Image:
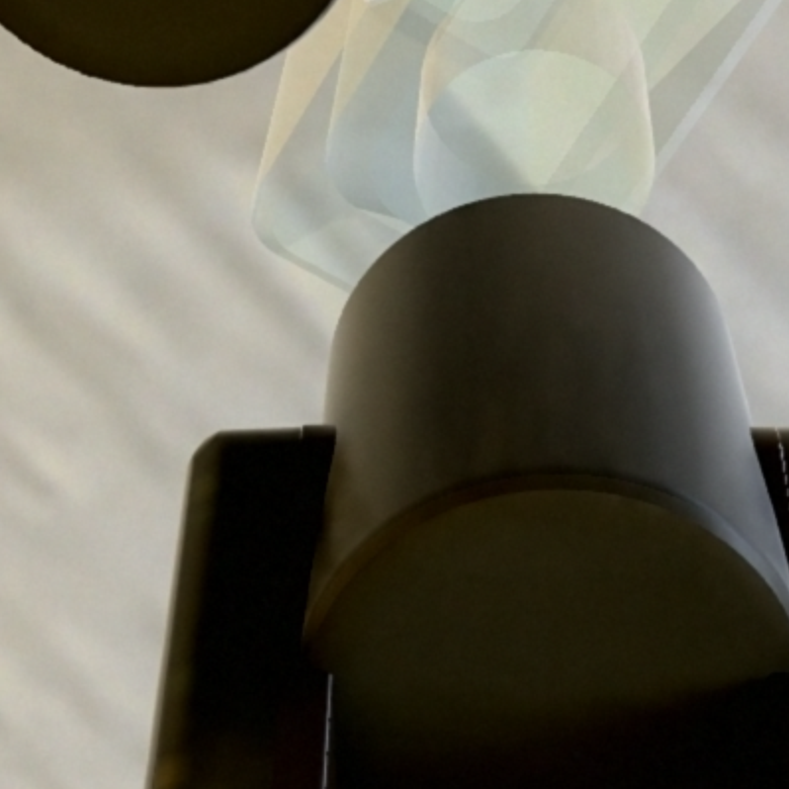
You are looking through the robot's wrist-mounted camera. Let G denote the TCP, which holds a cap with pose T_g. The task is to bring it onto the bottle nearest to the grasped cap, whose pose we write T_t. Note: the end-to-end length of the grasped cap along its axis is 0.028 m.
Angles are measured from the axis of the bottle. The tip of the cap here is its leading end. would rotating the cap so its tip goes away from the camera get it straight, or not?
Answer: no
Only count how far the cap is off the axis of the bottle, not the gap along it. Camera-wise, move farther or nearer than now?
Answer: Nearer
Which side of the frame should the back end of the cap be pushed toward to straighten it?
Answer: Left
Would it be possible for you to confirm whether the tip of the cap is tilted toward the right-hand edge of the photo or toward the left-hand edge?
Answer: It is tilted toward the left-hand edge.
